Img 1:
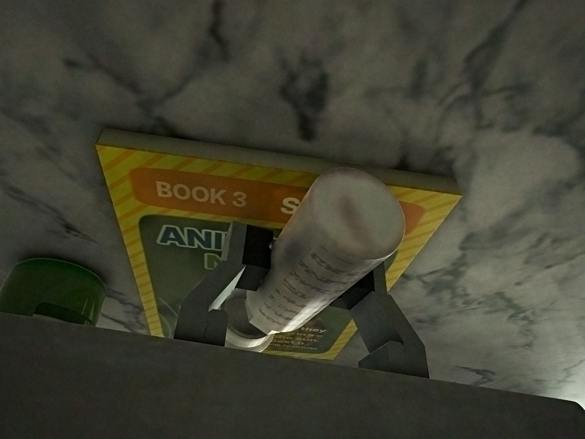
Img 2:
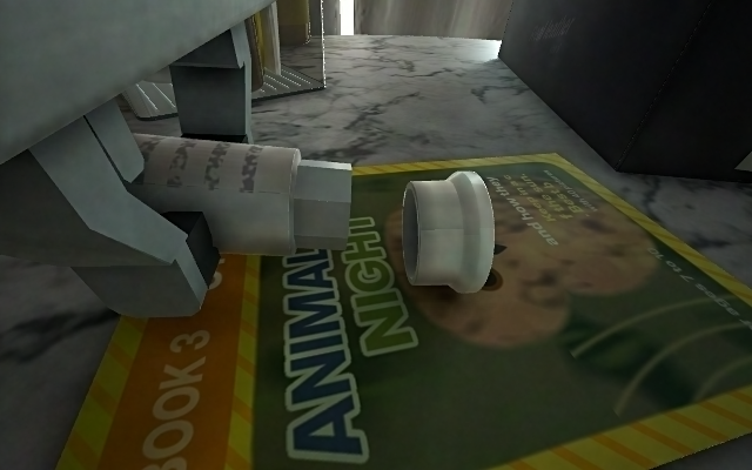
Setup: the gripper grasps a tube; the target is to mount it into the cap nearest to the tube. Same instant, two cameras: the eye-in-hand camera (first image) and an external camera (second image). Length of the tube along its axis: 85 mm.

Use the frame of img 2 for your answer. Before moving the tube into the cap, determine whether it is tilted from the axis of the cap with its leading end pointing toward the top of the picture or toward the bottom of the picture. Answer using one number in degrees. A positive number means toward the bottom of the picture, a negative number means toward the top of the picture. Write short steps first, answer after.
Leading end at (348, 207)
50 mm back along its center line: (150, 193)
If it were straight, that would be at (160, 210)
The difference has a component of 16.3 px toward the top of the picture
At about 3.87 px/mm, that's 16.3 / 3.87 = 4.2 mm
Its tail end leans asin(4.2 / 50) = 5° that way, so its leading end points toward the bottom of the picture
Answer: 5

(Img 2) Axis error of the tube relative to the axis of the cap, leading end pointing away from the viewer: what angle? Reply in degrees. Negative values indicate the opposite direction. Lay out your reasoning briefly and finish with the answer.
Leading end at (348, 207)
50 mm back along its center line: (150, 193)
If it were straight, that would be at (160, 210)
The difference has a component of 11.0 px toward the viewer
At about 2.58 px/mm, that's 11.0 / 2.58 = 4.3 mm
Its tail end leans asin(4.3 / 50) = 5° that way, so its leading end points away from the viewer
Answer: 5

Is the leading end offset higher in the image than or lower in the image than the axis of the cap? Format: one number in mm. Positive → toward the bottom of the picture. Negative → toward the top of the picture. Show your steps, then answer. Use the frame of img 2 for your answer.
Leading end at (348, 207), cap at (409, 233)
Gap along the axis ≈ 16.8 mm
Pushed straight in, it lands at (408, 206)
Its miss has a component of 27.4 px toward the top of the picture
Scale that way ≈ 3.57 px/mm
Offset = 27.4 / 3.57 = 7.7 mm
Answer: -7.7
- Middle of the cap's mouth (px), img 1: (251, 309)
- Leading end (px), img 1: (271, 307)
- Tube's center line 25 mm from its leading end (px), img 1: (289, 287)
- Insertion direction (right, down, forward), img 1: [-0.34, 0.58, 0.74]
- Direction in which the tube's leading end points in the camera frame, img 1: [-0.32, 0.48, 0.81]
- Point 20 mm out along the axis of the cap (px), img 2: (337, 235)
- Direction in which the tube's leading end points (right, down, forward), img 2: [0.99, 0.06, 0.15]
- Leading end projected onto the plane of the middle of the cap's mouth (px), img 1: (260, 322)

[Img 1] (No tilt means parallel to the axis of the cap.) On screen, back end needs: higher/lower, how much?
Higher, 7°

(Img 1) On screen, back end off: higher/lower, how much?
Lower, 7°
